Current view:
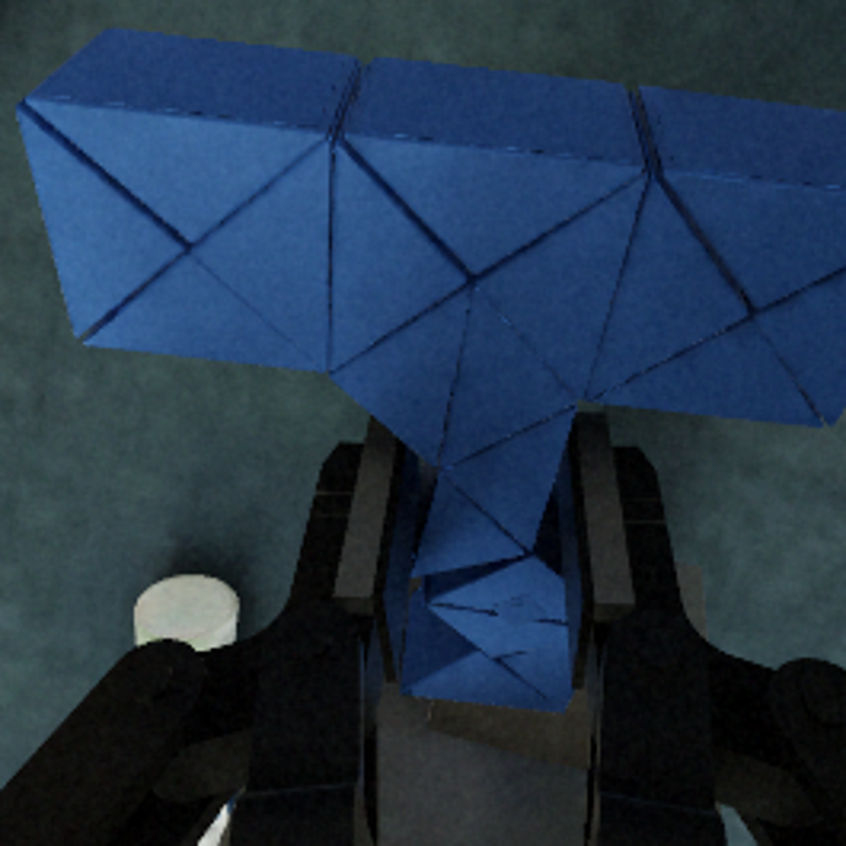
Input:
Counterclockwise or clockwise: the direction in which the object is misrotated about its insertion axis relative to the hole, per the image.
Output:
counterclockwise
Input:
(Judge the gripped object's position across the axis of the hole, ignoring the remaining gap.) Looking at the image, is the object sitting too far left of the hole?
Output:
Yes
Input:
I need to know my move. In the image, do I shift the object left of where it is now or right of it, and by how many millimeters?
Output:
Right of it, 12.4 mm
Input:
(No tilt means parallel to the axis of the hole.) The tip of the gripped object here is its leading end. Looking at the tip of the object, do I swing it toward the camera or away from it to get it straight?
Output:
Toward
